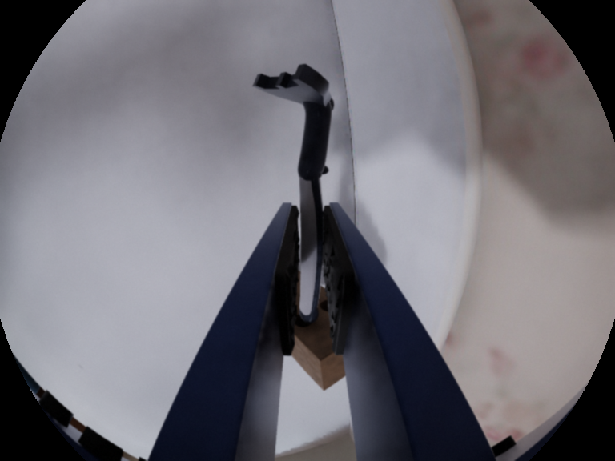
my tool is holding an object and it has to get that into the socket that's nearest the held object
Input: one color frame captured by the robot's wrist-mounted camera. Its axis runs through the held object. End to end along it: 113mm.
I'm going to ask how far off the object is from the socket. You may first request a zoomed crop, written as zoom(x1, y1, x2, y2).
zoom(260, 240, 360, 340)
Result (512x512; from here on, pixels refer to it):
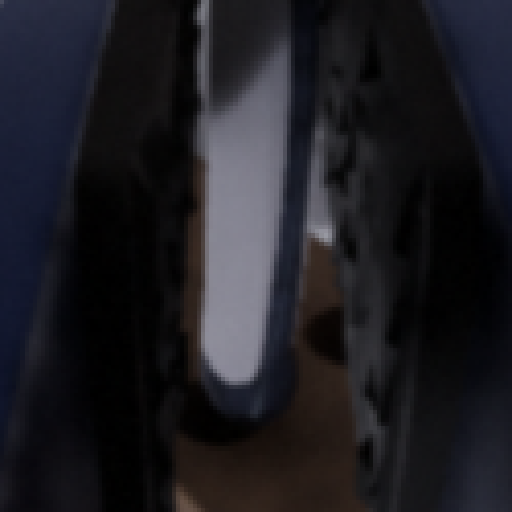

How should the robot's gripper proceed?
Swing the object's back end 5 degrees left and 15 degrees away from the camera, pivoting on its leading end. Move the object 3.5 mm left and 0.8 mm away from the camera. Then guide it straight in.

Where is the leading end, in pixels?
(248, 398)

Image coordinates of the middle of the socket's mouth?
(217, 409)

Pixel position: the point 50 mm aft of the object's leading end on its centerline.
(254, 43)

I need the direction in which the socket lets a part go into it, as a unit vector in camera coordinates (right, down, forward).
[0.11, 0.93, 0.35]

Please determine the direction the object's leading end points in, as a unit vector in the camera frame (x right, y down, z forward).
[-0.01, 0.82, 0.57]

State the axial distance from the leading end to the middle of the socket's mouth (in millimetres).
1.8 mm

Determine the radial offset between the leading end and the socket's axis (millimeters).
3.6 mm
